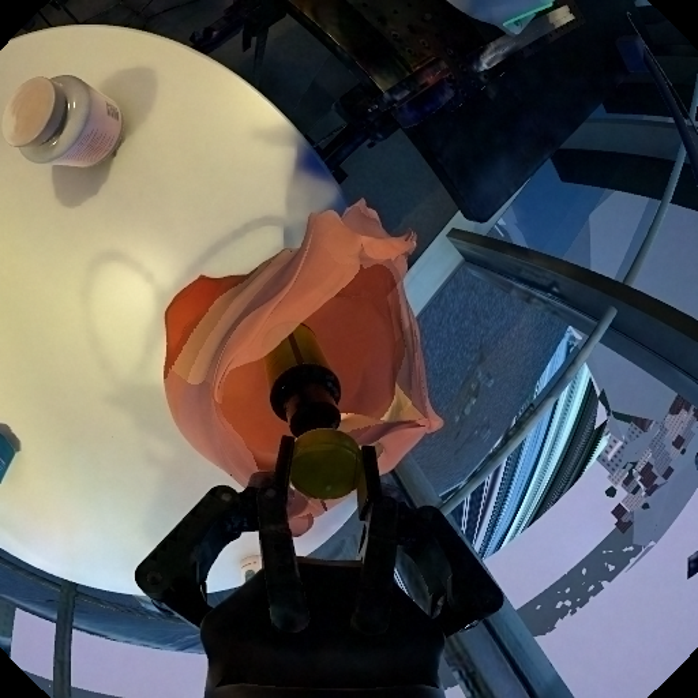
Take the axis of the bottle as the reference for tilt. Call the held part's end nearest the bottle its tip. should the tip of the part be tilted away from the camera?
no
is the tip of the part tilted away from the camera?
yes
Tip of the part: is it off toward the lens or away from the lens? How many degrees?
Away from the lens, 10°
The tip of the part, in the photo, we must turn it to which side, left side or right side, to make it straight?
left
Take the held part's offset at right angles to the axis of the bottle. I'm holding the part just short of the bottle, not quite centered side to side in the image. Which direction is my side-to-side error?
Leftward.
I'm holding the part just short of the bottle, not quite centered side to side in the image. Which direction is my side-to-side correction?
Rightward.
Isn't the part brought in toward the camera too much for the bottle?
No
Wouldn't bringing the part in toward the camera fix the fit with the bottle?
Yes
